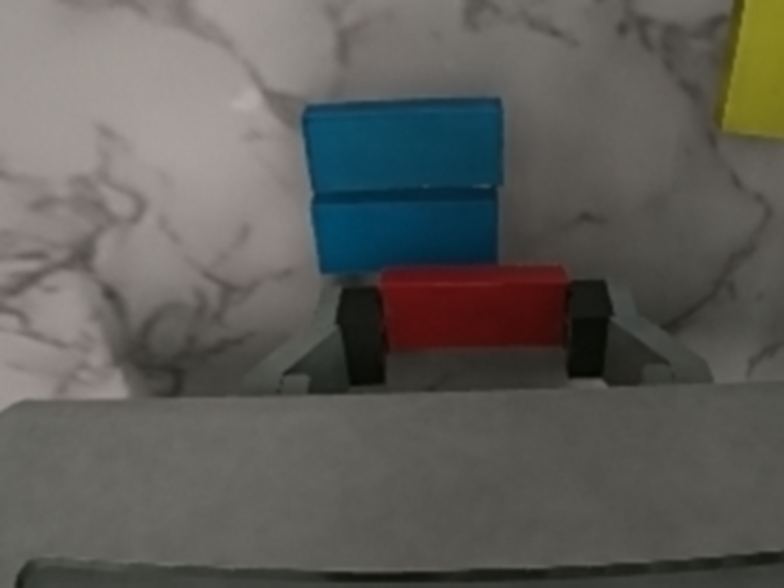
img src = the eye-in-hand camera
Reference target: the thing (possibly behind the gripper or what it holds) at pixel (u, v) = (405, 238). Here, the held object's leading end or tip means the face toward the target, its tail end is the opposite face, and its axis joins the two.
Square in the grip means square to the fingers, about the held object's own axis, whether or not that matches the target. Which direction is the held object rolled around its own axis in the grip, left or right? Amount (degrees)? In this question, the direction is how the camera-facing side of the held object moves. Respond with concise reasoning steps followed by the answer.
Across its leading end, its midline runs from (384, 299) to (563, 296)
Square in the fingers, that would run from (384, 301) to (563, 295)
So it's rolled about 1° right
Answer: Right, 1°
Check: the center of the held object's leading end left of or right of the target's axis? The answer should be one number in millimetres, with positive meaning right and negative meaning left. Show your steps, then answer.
Leading end at (473, 297), target at (405, 238)
Gap along the axis ≈ 4.3 mm
Pushed straight on, it lands at (473, 287)
Its miss has a component of 69.0 px right
Scale that way ≈ 4.2 px/mm
Offset = 69.0 / 4.2 = 16.4 mm
Answer: +16.4
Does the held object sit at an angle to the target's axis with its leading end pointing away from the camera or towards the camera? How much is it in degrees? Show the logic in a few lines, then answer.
If it were straight, the held object would be seen about 38° from end-on
It's seen about 38° from end-on
Its tail end leans 38 - 38 = 0°
Answer: 0°
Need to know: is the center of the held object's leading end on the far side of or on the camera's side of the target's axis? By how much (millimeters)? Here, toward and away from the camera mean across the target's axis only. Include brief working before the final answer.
Leading end at (473, 297), target at (405, 238)
Gap along the axis ≈ 4.3 mm
Pushed straight on, it lands at (473, 287)
Its miss has a component of 46.8 px away from the camera
Scale that way ≈ 3.41 px/mm
Offset = 46.8 / 3.41 = 13.7 mm
Answer: Far side, 13.7 mm
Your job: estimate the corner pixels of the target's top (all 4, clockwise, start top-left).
(307, 205), (499, 200), (498, 272), (319, 276)
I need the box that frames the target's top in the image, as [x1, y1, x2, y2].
[307, 200, 499, 276]
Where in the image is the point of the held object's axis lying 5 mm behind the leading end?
(474, 310)
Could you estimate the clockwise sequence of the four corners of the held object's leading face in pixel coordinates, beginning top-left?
(380, 267), (565, 263), (560, 327), (387, 330)
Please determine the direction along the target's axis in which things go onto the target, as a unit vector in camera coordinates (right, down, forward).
[0.01, -0.67, 0.74]
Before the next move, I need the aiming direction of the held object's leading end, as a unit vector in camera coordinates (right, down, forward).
[0.02, -0.66, 0.75]
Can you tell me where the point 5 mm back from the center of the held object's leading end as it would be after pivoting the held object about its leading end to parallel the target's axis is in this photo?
(474, 311)
